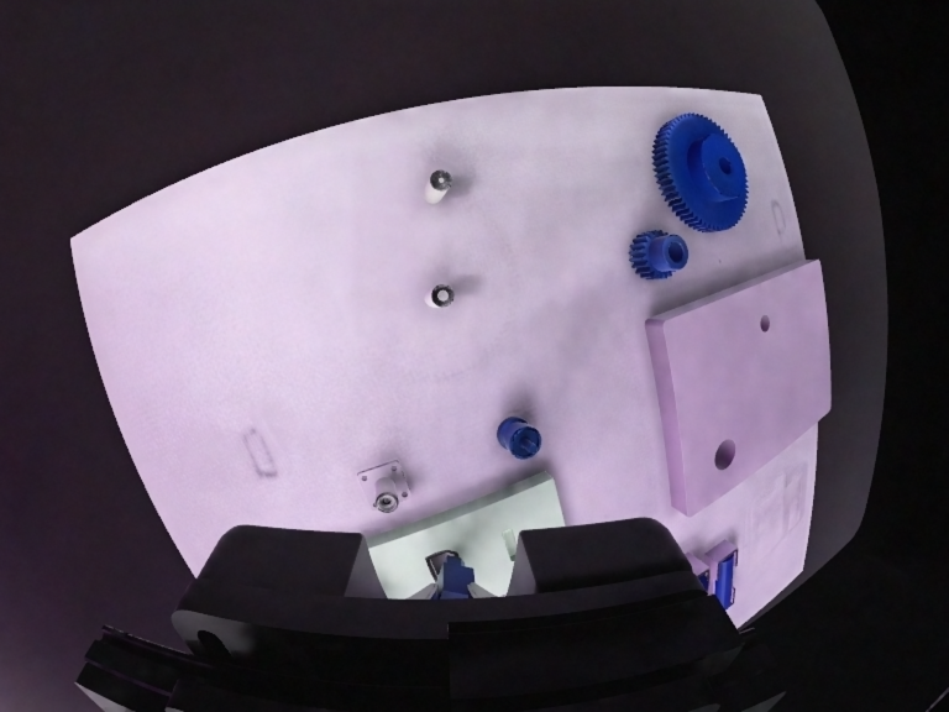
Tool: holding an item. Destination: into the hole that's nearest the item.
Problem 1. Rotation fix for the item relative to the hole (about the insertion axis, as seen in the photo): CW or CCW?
CCW

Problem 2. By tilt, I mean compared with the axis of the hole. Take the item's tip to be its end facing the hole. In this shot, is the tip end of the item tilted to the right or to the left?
It's tilted to the right.

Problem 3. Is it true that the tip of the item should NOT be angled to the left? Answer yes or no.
no

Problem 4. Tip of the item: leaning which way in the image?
Right

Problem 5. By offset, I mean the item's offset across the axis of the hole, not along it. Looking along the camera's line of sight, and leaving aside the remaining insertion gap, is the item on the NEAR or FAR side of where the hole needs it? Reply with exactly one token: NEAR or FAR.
NEAR

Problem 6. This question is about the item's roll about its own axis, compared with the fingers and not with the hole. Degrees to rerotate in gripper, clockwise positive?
-17°

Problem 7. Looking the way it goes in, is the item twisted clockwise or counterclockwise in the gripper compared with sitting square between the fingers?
It's twisted clockwise in the gripper.

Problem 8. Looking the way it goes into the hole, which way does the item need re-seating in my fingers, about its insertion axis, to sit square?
Counterclockwise

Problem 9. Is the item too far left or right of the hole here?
right
